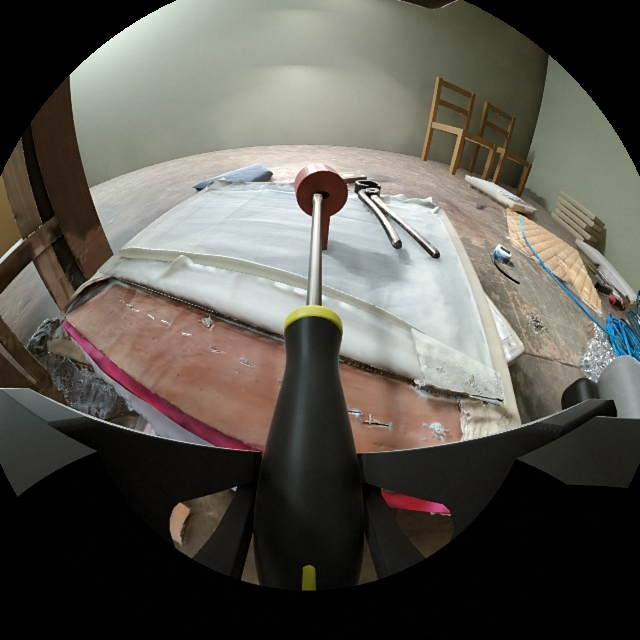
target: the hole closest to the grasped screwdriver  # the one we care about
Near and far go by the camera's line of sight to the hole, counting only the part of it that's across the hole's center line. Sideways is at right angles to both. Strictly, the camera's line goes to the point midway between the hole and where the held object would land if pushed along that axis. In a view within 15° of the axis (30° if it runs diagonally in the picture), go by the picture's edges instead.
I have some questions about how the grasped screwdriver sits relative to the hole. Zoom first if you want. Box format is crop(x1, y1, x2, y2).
crop(260, 140, 360, 240)
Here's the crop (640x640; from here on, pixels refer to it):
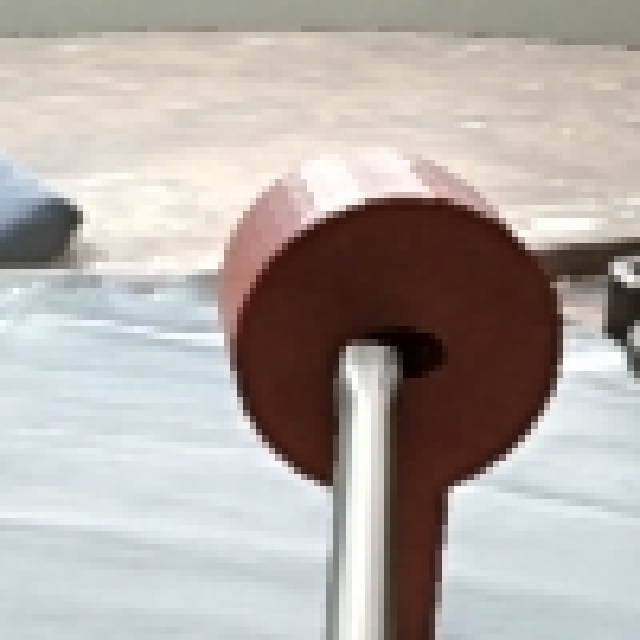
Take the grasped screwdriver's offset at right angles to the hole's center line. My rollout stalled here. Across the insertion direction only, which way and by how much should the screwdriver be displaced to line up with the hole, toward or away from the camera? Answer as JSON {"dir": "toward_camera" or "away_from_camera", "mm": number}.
{"dir": "away_from_camera", "mm": 4}
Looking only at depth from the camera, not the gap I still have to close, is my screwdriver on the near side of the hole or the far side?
It's on the near side.
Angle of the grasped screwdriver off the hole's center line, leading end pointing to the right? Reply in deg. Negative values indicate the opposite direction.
9
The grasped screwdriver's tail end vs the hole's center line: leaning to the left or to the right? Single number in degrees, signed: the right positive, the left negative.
-9
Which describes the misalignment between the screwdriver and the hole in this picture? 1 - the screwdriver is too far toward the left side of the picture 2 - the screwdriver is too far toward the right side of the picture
1
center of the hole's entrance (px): [401, 353]
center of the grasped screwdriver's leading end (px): [370, 348]
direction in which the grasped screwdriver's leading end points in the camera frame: [0.01, -0.77, 0.64]
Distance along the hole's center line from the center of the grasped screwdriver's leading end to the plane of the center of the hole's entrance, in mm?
Can't tell exactly from this far: probably 0 to 16 mm. A closer look would help.
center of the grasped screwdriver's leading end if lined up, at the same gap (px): [403, 357]
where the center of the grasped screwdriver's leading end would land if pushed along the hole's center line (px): [369, 344]
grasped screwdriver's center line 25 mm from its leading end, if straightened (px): [399, 407]
